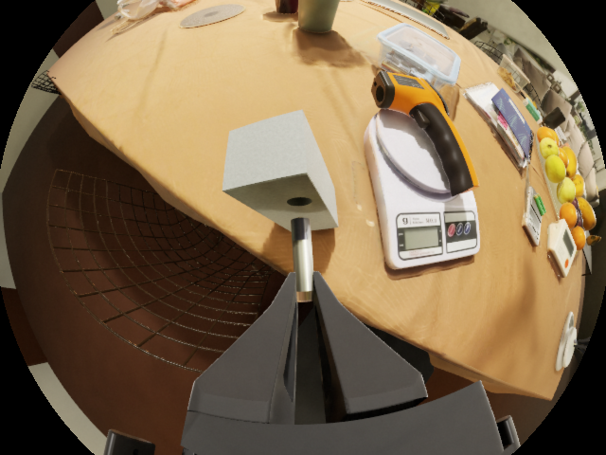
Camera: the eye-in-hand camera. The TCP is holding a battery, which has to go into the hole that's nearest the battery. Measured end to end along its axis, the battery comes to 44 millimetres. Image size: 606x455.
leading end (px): [300, 217]
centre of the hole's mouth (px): [299, 201]
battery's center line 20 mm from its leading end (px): [302, 254]
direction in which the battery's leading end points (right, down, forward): [-0.06, -0.98, 0.20]
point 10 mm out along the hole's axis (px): [300, 218]
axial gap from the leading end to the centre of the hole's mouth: 10 mm
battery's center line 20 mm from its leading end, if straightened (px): [302, 254]
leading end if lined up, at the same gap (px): [300, 218]
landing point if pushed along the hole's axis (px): [299, 200]
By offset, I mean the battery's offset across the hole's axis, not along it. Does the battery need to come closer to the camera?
No.
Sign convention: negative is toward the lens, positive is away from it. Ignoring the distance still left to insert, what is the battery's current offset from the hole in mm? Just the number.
-3
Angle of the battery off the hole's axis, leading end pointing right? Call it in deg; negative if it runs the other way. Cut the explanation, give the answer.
-1
